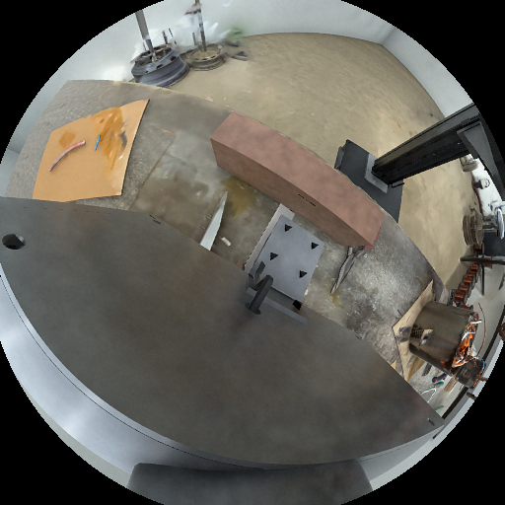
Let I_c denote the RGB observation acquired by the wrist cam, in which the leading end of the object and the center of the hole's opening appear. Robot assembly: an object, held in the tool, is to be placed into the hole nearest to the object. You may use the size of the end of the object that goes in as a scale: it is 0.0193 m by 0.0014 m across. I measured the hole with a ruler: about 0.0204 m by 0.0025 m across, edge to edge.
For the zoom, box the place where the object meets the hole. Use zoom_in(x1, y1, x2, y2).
zoom_in(250, 160, 350, 260)
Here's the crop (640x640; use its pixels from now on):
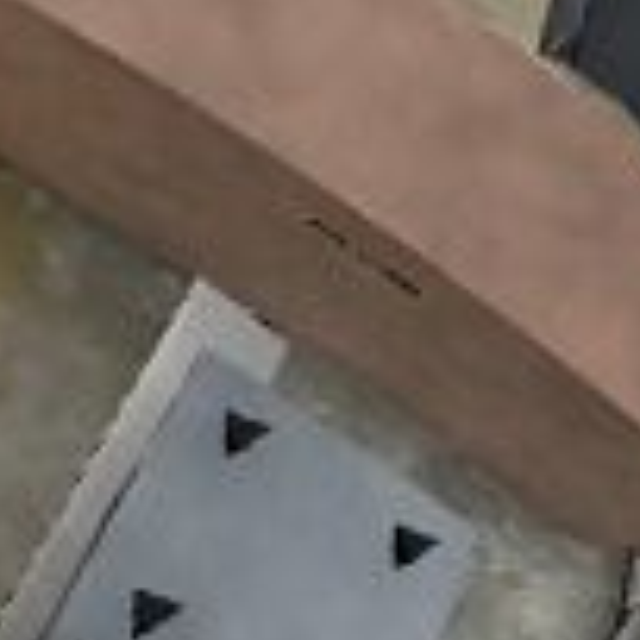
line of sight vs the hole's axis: 67°
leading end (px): [244, 310]
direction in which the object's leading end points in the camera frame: [0.52, -0.85, -0.02]
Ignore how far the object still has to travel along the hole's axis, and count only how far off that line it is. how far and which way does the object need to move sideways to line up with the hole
11.7 mm right
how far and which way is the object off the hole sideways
11.7 mm left
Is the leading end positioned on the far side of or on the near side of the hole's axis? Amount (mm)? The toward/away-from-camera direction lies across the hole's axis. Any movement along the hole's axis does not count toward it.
Hard to tell from this view: somewhere between 3.0 mm to the near side and 8.0 mm to the far side. I'd look again from closer, or from another side.
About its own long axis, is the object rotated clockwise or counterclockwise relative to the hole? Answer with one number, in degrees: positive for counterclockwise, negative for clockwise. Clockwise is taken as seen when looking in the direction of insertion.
-18
